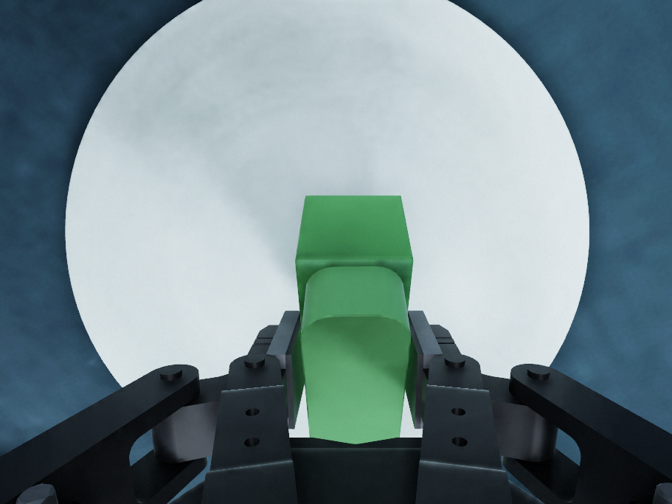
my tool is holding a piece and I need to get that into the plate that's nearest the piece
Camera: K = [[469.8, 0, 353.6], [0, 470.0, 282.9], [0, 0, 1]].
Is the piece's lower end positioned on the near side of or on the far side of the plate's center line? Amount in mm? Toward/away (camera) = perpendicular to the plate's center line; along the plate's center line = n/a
Near side, 4.6 mm
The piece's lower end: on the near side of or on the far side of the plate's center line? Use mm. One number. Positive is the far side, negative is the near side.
-4.6
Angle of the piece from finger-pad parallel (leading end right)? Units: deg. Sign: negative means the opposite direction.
-1
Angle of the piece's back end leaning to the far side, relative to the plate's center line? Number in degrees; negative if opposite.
+20
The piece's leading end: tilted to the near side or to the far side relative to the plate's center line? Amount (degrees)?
Near side, 20°
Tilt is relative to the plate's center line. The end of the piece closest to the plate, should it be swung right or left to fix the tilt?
It should be swung right.
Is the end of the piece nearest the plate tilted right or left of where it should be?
left
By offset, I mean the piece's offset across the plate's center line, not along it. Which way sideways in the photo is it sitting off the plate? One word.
right
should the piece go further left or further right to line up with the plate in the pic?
further left
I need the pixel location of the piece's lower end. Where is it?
(352, 271)
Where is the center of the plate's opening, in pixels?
(324, 269)
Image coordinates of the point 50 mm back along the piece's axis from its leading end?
(354, 376)
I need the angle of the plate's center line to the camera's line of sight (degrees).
17°
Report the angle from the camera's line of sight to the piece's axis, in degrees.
37°
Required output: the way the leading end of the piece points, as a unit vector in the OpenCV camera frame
[-0.01, -0.62, 0.78]
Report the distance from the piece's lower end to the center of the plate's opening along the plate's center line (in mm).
12.7 mm
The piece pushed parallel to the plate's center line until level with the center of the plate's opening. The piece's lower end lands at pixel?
(353, 262)
